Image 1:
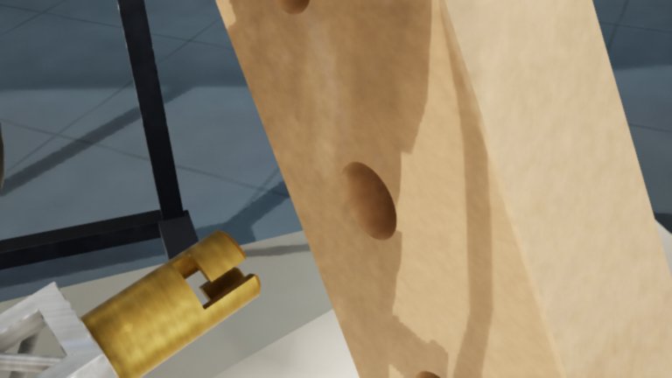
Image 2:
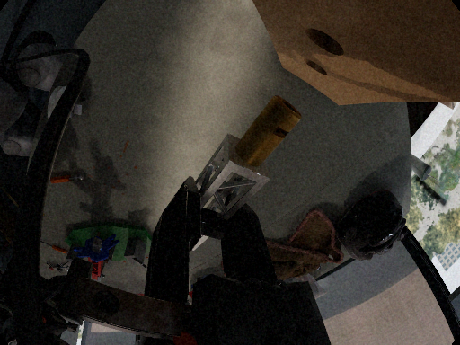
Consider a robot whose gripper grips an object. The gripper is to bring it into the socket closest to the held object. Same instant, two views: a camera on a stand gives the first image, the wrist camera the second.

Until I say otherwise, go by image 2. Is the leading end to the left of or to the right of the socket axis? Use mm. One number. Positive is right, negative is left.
+1.6

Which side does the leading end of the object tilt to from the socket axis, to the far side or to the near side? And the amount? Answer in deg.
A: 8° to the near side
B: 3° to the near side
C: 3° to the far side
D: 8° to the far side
A

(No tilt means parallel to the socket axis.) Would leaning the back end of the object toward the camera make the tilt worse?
No

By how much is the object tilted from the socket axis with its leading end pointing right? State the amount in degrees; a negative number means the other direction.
+6

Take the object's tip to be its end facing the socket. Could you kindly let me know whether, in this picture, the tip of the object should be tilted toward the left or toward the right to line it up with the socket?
The tip should be tilted toward the left.

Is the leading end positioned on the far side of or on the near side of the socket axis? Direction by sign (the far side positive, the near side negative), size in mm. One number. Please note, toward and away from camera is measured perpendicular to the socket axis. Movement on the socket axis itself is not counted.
-1.8

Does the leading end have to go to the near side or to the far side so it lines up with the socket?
far side
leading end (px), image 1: [240, 260]
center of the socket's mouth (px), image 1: [367, 201]
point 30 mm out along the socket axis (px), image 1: [252, 261]
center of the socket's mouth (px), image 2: [324, 42]
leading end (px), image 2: [289, 105]
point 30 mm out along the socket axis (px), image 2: [289, 97]
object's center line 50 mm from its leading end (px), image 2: [227, 180]
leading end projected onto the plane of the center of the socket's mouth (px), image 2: [328, 43]
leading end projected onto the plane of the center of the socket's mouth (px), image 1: [369, 194]

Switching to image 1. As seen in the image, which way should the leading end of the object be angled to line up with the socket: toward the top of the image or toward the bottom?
bottom

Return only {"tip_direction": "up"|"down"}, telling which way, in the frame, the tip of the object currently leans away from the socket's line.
{"tip_direction": "up"}
